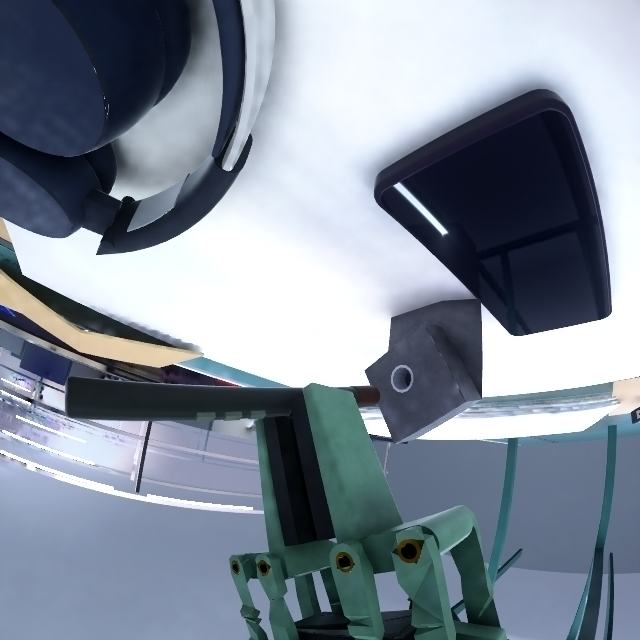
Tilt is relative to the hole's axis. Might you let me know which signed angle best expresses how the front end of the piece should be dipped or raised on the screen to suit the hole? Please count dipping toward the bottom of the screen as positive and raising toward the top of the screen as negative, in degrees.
+2°

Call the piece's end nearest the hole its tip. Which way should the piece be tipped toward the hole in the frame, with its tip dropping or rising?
dropping

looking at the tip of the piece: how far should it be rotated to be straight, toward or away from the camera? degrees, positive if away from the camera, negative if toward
-10°

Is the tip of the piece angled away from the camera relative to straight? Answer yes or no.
yes

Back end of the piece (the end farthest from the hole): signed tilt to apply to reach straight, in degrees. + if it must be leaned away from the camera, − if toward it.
10°

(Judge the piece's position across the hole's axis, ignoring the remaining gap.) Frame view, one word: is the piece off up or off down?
down
